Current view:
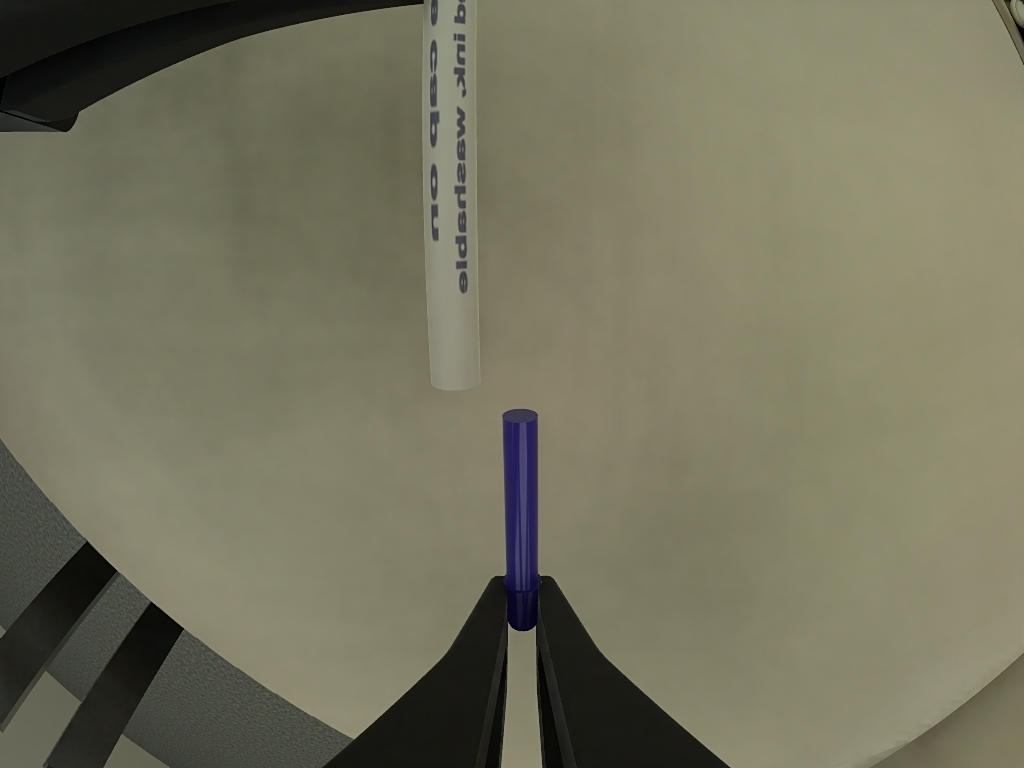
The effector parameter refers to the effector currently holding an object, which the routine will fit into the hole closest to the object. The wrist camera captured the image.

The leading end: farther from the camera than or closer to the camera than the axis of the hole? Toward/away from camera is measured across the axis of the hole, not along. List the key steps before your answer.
Leading end at [520, 415], hole at [455, 381]
Gap along the axis ≈ 5.7 mm
Pushed straight in, it lands at [520, 383]
Its miss has a component of 3.5 px closer to the camera
Scale that way ≈ 2.08 px/mm
Offset = 3.5 / 2.08 = 1.7 mm
So: closer
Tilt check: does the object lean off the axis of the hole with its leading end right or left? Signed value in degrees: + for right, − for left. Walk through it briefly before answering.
Leading end at [520, 415]
30 mm back along its center line: [522, 556]
If it were straight, that would be at [519, 555]
The difference has a component of 2.3 px right
At about 5.12 px/mm, that's 2.3 / 5.12 = 0.4 mm
Its tail end leans asin(0.4 / 30) = 1° that way, so its leading end points left
So: -1
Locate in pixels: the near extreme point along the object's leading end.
[521, 422]
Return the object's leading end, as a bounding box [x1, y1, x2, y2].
[502, 408, 538, 422]
